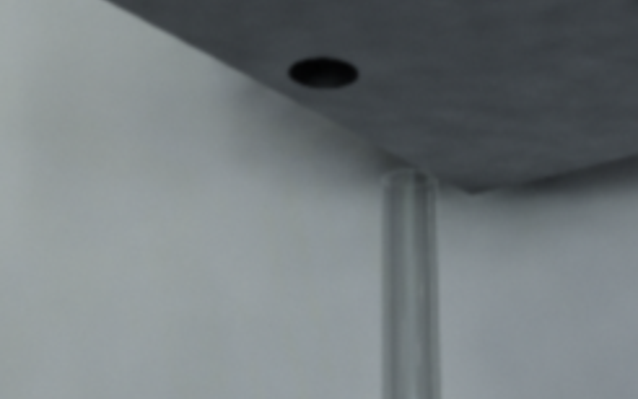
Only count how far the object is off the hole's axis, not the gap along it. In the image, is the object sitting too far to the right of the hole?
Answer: Yes
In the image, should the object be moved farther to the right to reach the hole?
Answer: No
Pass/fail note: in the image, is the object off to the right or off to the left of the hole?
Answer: Off to the right
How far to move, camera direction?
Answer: 6.6 mm toward the camera.
